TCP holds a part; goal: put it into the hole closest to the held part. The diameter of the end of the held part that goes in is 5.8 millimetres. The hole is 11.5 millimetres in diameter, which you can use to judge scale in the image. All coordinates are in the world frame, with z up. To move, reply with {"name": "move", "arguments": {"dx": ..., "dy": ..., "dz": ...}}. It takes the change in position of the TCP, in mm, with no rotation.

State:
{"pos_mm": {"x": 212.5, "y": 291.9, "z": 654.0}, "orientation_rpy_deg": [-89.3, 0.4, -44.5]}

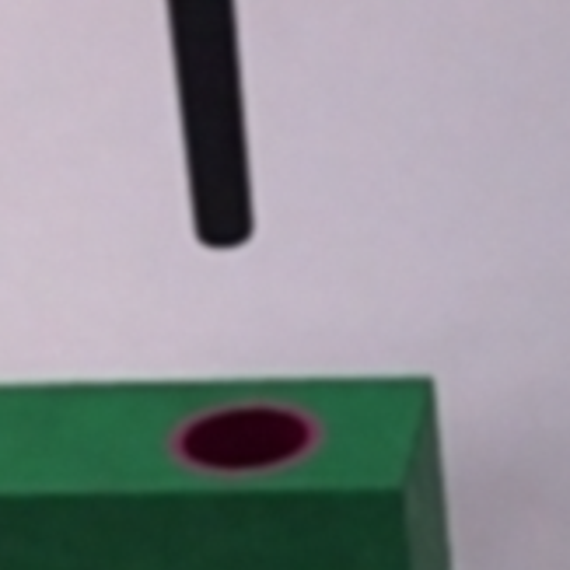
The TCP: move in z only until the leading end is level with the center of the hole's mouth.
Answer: {"name": "move", "arguments": {"dx": 0.0, "dy": 0.0, "dz": -22.4}}

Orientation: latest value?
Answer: [-89.3, 0.4, -44.5]

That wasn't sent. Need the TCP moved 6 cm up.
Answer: {"name": "move", "arguments": {"dx": 0.0, "dy": 0.0, "dz": 60.0}}
